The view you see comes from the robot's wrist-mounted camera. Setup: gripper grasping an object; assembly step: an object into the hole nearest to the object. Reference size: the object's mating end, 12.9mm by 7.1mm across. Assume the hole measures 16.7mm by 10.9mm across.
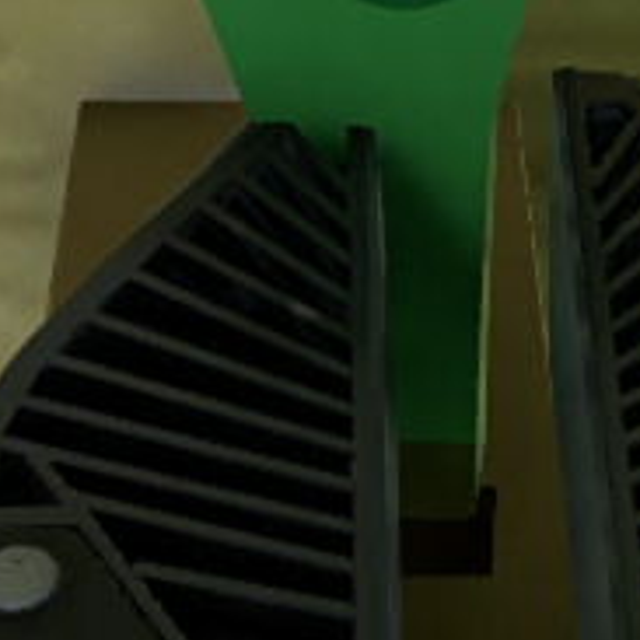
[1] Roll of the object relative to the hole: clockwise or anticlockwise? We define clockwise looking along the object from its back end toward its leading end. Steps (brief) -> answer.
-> Across its leading end, its midline runs from [310, 482] to [469, 496]
Matched to the hole, that would run from [309, 490] to [470, 488]
So it's rolled about 8° clockwise
Final answer: clockwise

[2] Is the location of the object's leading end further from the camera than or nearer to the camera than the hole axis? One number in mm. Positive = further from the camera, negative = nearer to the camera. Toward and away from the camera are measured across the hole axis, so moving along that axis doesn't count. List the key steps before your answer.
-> Leading end at [389, 489], hole at [391, 529]
Gap along the axis ≈ 4.4 mm
Pushed straight in, it lands at [388, 535]
Its miss has a component of 5.5 px nearer to the camera
Scale that way ≈ 8.29 px/mm
Offset = 5.5 / 8.29 = 0.7 mm
Final answer: -0.7

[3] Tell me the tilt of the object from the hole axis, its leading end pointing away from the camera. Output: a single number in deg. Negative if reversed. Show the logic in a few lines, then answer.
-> Leading end at [389, 489]
30 mm back along its center line: [387, 190]
If it were straight, that would be at [396, 148]
The difference has a component of 37.2 px nearer to the camera
At about 7.47 px/mm, that's 37.2 / 7.47 = 5.0 mm
Its back end leans asin(5.0 / 30) = 10° that way, so its leading end points further from the camera
Final answer: 10

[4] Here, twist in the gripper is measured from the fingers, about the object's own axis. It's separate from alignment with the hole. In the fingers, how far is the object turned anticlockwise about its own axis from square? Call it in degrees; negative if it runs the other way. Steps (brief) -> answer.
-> Across its leading end, its midline runs from [310, 482] to [469, 496]
Square in the fingers, that would run from [309, 490] to [470, 488]
So it's rolled about 8° clockwise
Final answer: -8
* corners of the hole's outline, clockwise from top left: [283, 485], [496, 486], [504, 576], [281, 575]
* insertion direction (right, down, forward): [0.00, 0.86, 0.51]
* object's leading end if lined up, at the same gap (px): [392, 484]
